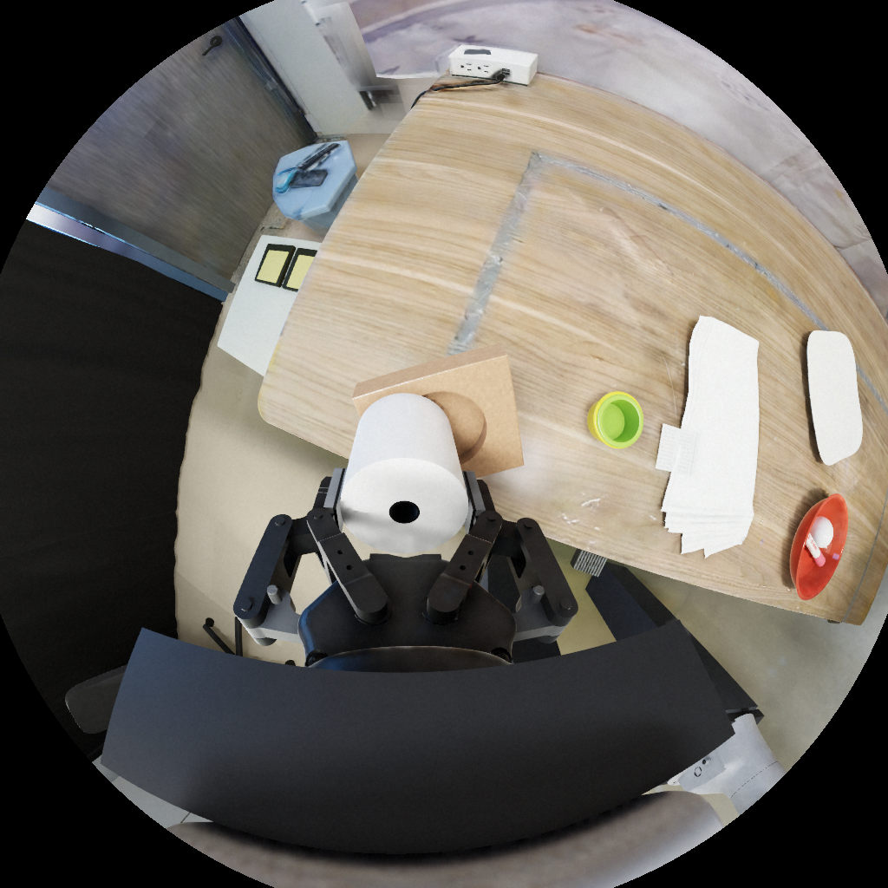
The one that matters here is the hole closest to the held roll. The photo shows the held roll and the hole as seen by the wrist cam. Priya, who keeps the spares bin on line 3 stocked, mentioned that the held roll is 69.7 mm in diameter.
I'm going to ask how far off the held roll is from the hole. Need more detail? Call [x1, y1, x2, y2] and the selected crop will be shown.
[250, 290, 540, 580]
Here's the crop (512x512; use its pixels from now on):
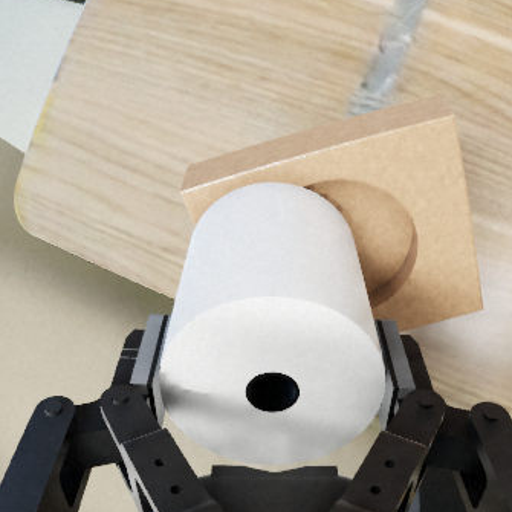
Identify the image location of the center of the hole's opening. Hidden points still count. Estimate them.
(337, 253)
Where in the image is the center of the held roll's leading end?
(272, 259)
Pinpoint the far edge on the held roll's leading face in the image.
(280, 326)
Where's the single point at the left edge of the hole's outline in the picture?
(255, 261)
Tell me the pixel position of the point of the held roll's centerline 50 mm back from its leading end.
(272, 331)
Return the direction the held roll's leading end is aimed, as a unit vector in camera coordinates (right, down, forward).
[-0.10, -0.52, 0.85]
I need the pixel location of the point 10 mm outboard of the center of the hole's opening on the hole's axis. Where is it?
(339, 266)
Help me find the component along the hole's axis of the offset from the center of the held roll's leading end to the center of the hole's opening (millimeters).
4.9 mm
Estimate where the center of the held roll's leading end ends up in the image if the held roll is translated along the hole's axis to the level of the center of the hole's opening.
(272, 253)
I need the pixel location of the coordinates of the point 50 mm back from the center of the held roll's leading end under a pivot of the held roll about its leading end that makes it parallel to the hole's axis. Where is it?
(272, 338)
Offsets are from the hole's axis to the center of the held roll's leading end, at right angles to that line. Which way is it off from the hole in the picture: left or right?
Left
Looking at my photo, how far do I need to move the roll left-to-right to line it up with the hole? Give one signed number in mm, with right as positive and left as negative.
+27.7 mm
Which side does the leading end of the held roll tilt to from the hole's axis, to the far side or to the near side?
Far side
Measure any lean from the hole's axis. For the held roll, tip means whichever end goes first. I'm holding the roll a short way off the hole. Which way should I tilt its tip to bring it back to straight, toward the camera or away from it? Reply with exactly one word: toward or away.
toward
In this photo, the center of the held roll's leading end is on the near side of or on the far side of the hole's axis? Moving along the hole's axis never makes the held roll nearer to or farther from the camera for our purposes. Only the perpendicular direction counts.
Near side
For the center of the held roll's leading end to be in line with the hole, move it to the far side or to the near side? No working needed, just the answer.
Far side
